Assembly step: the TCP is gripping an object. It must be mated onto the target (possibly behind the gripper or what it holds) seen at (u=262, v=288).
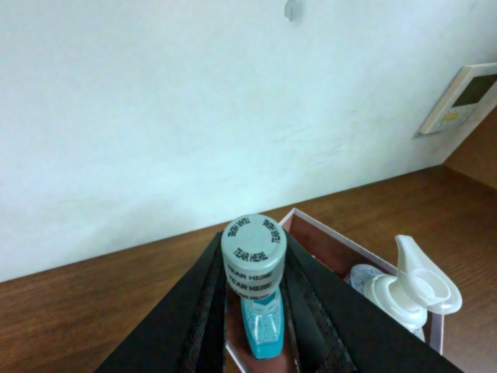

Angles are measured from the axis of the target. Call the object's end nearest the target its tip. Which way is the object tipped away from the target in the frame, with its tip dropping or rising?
dropping

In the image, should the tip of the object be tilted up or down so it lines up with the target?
up

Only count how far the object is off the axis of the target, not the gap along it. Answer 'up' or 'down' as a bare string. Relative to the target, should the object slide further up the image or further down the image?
up

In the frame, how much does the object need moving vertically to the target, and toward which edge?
3.8 mm, toward the top edge

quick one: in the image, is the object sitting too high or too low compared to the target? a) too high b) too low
b

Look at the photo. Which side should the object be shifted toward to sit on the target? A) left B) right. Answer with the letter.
B
